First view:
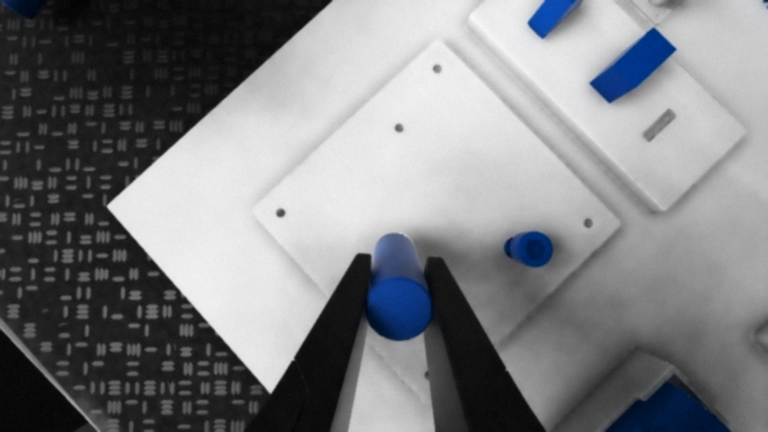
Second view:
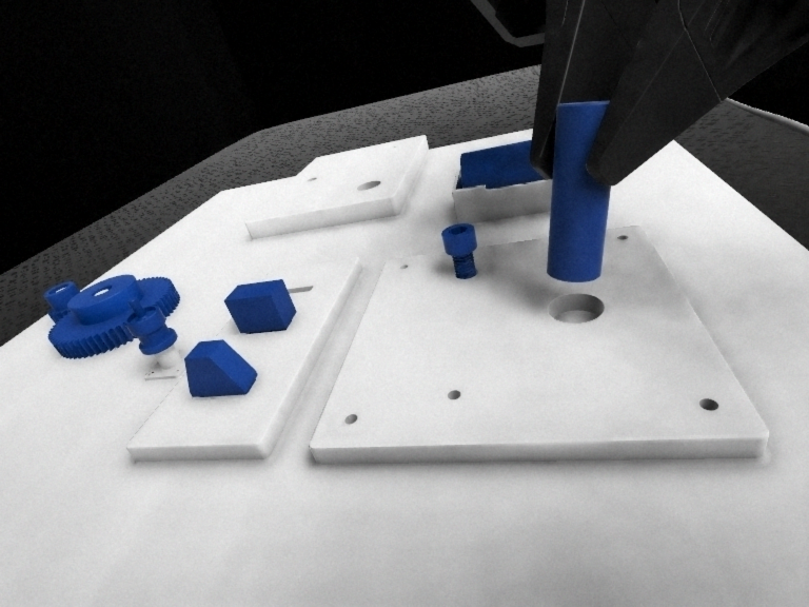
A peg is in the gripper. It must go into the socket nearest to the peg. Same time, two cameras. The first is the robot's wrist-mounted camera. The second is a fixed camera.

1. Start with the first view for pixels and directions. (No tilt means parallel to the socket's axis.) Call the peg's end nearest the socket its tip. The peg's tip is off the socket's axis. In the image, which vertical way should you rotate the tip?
Down
